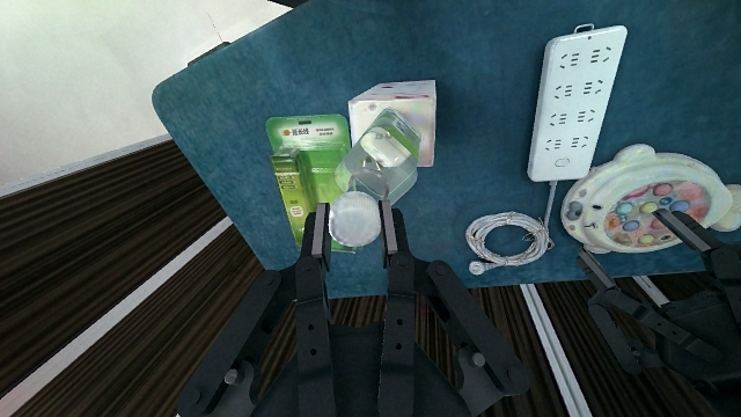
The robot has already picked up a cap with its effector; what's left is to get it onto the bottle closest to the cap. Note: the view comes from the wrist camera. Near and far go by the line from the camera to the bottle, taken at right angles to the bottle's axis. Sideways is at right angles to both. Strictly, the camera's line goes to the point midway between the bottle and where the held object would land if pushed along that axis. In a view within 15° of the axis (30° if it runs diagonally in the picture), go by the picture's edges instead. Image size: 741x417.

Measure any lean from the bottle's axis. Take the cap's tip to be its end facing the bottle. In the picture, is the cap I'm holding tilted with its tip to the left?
Yes
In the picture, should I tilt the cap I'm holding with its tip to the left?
No
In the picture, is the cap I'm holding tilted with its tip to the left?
Yes
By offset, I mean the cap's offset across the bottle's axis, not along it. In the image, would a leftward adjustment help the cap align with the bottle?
No
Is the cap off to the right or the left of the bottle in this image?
The left
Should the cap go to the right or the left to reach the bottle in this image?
The right
